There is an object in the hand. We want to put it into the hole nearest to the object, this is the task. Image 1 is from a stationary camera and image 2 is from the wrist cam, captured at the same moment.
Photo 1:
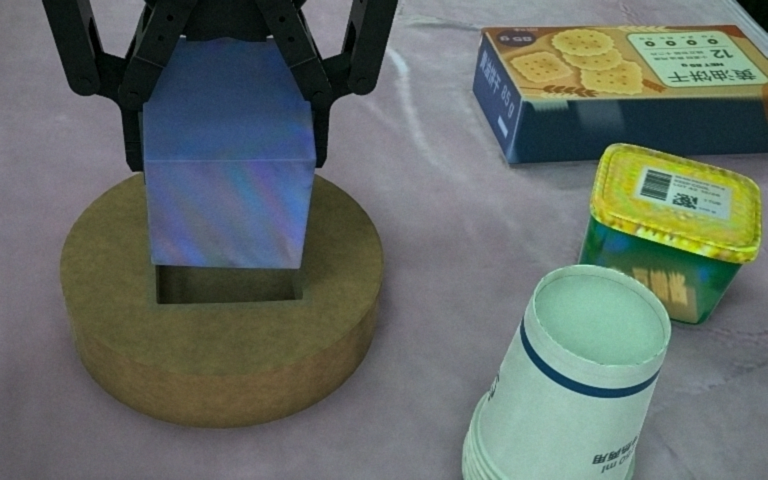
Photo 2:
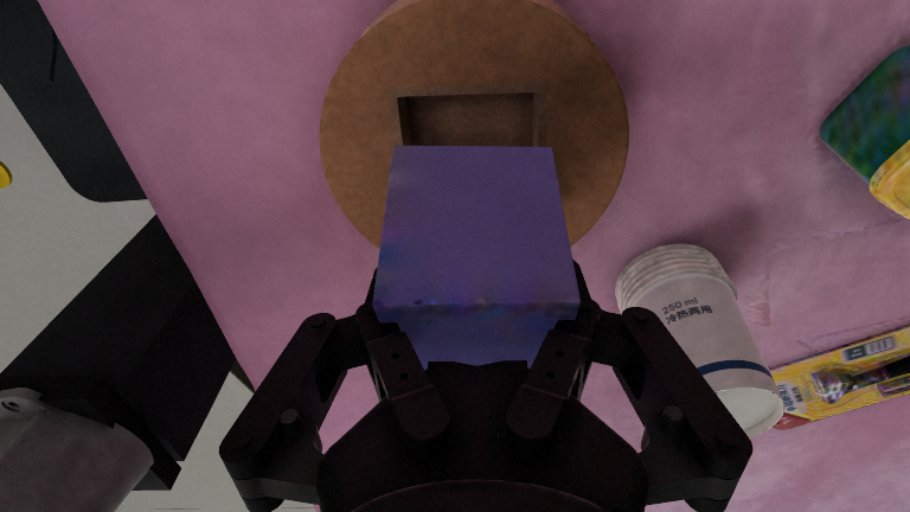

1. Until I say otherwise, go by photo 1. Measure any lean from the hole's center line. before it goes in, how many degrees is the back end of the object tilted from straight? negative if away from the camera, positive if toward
+15°
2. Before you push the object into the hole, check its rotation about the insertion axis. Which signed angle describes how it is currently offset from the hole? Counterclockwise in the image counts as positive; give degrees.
-3°
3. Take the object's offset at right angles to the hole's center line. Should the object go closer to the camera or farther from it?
Farther
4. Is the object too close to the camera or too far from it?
Too close
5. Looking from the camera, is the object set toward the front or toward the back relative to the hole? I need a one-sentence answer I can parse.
It is set toward the front.
